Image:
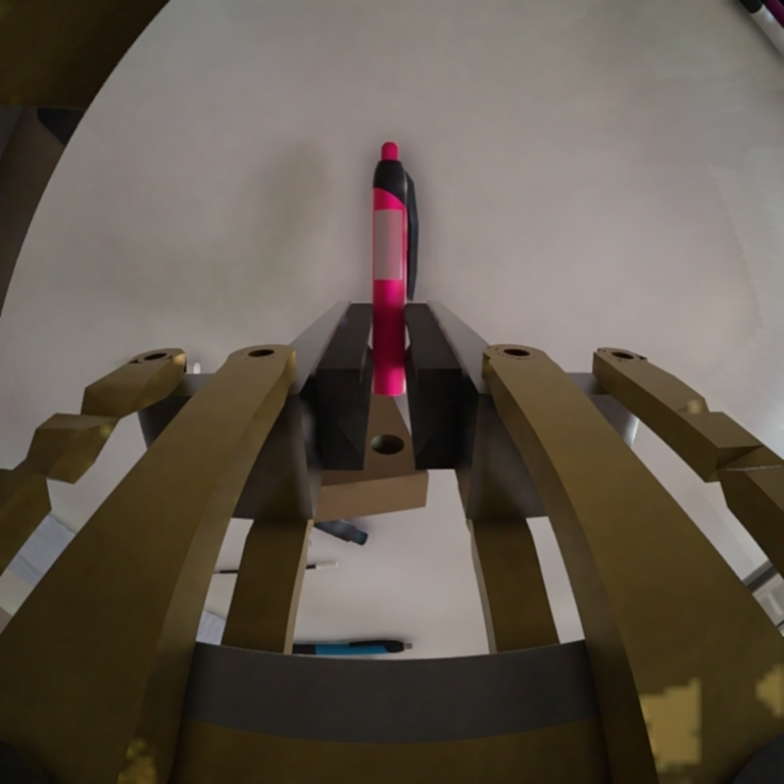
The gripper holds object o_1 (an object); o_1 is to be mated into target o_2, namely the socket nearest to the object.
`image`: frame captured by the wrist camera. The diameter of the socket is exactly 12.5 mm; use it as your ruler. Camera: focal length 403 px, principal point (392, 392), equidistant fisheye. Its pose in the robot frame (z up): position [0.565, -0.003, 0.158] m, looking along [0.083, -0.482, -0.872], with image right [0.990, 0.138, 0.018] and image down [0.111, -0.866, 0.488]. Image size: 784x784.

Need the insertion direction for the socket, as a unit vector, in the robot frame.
[0.12, -0.99, 0.00]
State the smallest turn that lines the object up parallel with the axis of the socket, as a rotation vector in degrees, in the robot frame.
[15, 2, -1]
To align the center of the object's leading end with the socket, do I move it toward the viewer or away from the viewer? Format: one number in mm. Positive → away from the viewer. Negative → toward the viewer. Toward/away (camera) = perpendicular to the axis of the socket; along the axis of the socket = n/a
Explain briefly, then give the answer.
Leading end at (388, 391), socket at (387, 444)
Gap along the axis ≈ 22.3 mm
Pushed straight in, it lands at (387, 444)
Its miss has a component of 0.5 px toward the viewer
Scale that way ≈ 1.63 px/mm
Offset = 0.5 / 1.63 = 0.3 mm
Answer: 0.3
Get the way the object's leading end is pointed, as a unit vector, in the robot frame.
[0.13, -0.96, 0.26]
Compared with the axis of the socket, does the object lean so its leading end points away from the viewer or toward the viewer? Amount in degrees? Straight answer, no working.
toward, 15°
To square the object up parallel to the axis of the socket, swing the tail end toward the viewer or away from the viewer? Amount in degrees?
toward, 15°
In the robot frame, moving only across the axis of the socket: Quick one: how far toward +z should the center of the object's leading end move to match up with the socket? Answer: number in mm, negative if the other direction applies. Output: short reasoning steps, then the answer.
Move to the right ≈ -0.2 mm, along [0.99, 0.12, 0.02]
Move away from the viewer ≈ 0.3 mm, along [0.02, 0.00, -1.00]
z: -0.2 × 0.02 + 0.3 × -1.0 = -0.3 mm
Answer: -0.3
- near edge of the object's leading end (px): (388, 395)
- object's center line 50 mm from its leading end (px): (389, 240)
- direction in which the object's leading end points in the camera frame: [0.00, 0.97, 0.25]
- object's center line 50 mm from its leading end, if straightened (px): (392, 240)
